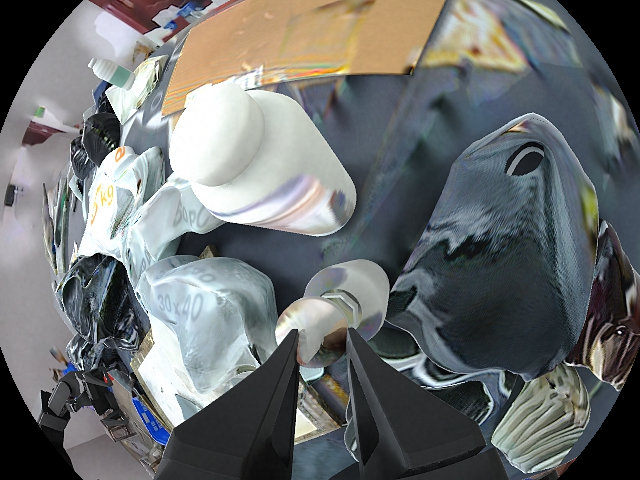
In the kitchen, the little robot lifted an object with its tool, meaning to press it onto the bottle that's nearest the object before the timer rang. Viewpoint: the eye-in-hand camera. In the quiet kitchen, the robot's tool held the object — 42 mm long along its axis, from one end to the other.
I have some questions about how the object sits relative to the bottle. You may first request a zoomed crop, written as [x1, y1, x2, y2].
[230, 240, 380, 390]
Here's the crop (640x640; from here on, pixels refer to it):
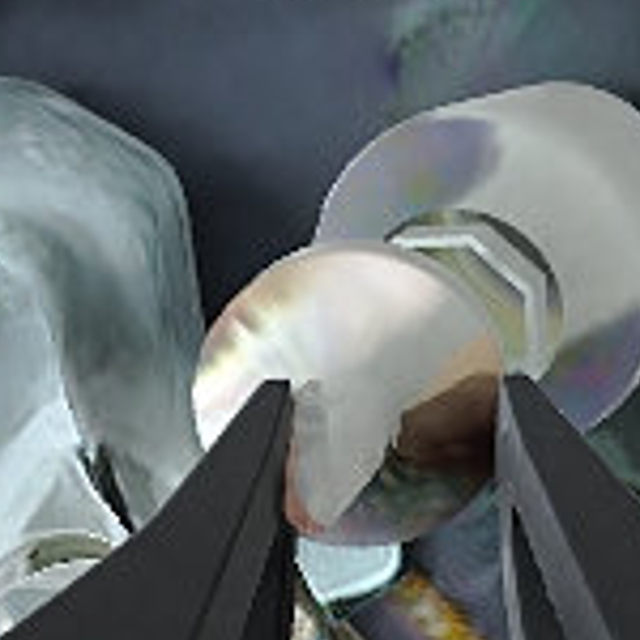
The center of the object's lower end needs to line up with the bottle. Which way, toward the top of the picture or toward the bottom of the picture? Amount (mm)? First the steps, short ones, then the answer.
Leading end at (360, 377), bottle at (439, 331)
Gap along the axis ≈ 25.0 mm
Pushed straight on, it lands at (415, 325)
Its miss has a component of 4.4 px toward the top of the picture
Scale that way ≈ 6.23 px/mm
Offset = 4.4 / 6.23 = 0.7 mm
Final answer: 0.7 mm down
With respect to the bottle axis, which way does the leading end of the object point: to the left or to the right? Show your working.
Leading end at (360, 377)
30 mm back along its center line: (327, 465)
If it were straight, that would be at (263, 466)
The difference has a component of 62.0 px to the right
At about 9.31 px/mm, that's 62.0 / 9.31 = 6.7 mm
Its rear end leans asin(6.7 / 30) = 13° that way, so its leading end points to the left
Final answer: Left
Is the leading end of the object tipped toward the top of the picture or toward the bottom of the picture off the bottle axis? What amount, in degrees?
2° down
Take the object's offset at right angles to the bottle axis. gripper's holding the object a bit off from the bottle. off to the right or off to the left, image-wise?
to the left
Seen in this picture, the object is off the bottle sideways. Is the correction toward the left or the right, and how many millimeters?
Toward the right, 3.9 mm
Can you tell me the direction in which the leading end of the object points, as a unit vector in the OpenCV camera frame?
[0.09, 0.07, 0.99]
